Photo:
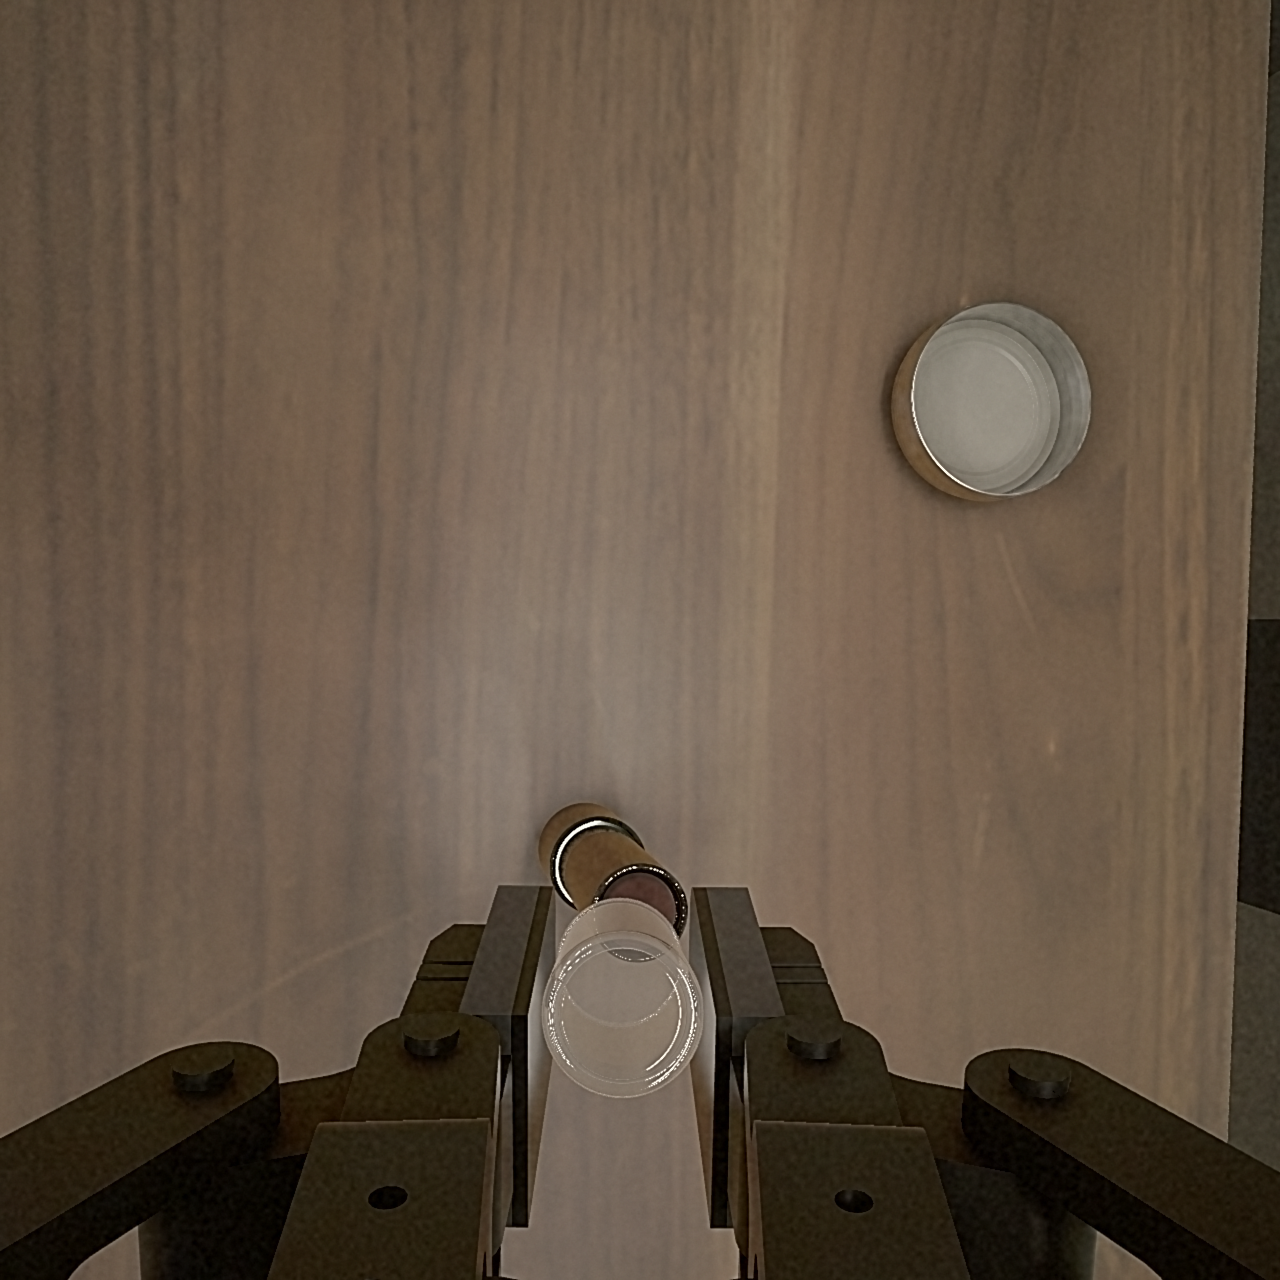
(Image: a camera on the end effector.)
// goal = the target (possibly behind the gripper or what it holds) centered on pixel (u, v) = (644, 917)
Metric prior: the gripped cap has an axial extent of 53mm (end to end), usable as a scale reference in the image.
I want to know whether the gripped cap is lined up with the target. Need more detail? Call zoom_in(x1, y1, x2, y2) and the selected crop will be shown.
zoom_in(500, 860, 710, 1070)
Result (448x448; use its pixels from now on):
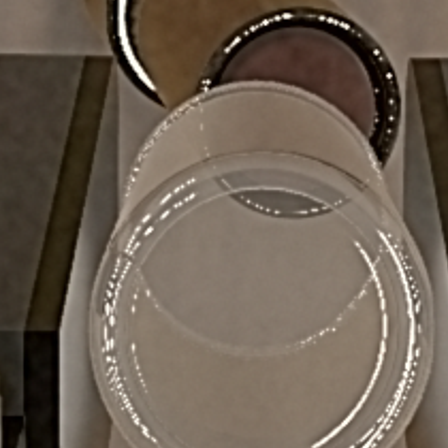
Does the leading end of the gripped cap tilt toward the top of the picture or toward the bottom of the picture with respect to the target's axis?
down
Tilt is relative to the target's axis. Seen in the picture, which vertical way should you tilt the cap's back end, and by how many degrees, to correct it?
Down, 9°
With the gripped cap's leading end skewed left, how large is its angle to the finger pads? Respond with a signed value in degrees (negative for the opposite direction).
1
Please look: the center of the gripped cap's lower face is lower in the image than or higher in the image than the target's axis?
lower
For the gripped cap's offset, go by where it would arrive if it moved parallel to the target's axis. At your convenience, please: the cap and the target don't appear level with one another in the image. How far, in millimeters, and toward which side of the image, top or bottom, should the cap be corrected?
Toward the top, 5.6 mm
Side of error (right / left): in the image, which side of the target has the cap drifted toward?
Left
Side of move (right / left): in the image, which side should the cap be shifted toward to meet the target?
Right
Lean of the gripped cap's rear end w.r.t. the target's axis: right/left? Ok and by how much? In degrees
left, 10°
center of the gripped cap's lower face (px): (255, 215)
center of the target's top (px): (307, 123)
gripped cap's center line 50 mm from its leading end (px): (261, 321)
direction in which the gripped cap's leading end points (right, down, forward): [-0.02, 0.14, 0.99]
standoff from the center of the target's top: 2.4 mm
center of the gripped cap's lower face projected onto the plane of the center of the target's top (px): (249, 206)
